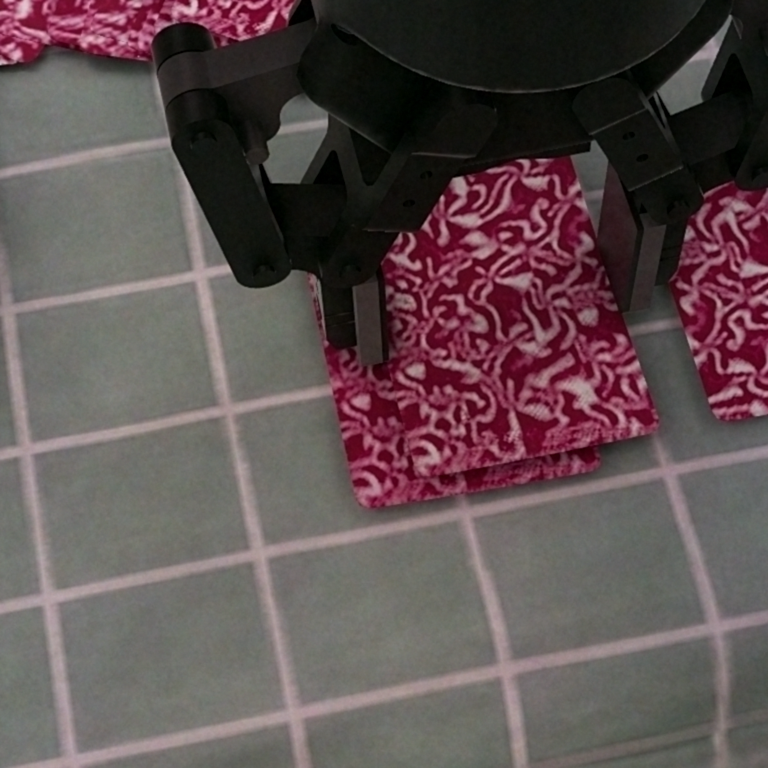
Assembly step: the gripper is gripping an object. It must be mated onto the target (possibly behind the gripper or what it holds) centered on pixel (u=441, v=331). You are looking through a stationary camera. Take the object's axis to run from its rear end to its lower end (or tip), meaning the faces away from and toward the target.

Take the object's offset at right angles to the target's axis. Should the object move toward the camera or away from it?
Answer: toward

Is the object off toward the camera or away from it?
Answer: away

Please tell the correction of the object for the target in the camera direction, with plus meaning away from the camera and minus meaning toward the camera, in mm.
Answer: -6 mm

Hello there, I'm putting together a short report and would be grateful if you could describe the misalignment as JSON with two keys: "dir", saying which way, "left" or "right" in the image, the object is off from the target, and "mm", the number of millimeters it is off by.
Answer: {"dir": "right", "mm": 12}

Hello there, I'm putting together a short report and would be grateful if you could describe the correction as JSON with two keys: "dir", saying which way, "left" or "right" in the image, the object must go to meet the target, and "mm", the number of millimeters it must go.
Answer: {"dir": "left", "mm": 12}
